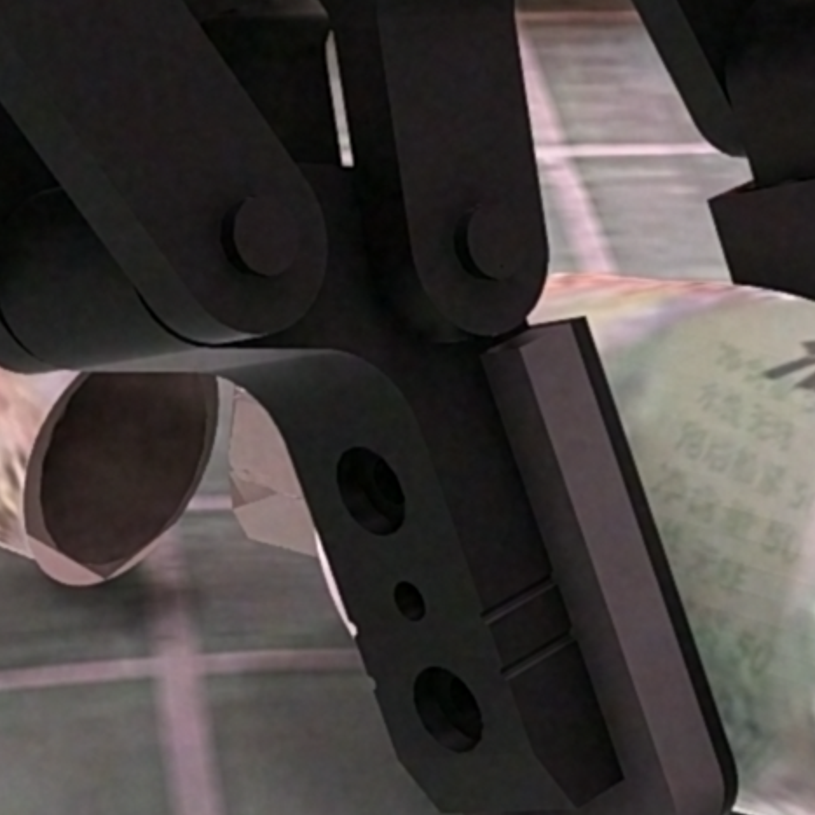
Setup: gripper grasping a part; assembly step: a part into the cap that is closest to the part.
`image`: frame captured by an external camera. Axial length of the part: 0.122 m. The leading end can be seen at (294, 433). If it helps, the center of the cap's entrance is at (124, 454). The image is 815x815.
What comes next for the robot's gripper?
Swing the part's tail end 7° down in the image and 6° away from the camera, pivoting on its leading end. Shift the part 7.0 mm down in the image and 2.5 mm towards the camera. Then slide it straight in.
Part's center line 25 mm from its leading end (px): (527, 488)
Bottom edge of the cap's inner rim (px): (77, 561)
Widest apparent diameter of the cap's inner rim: 230 px
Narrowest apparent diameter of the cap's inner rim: 147 px
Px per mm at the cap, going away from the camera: 7.8
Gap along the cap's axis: 13.2 mm
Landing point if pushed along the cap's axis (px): (175, 384)
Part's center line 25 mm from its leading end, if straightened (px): (532, 533)
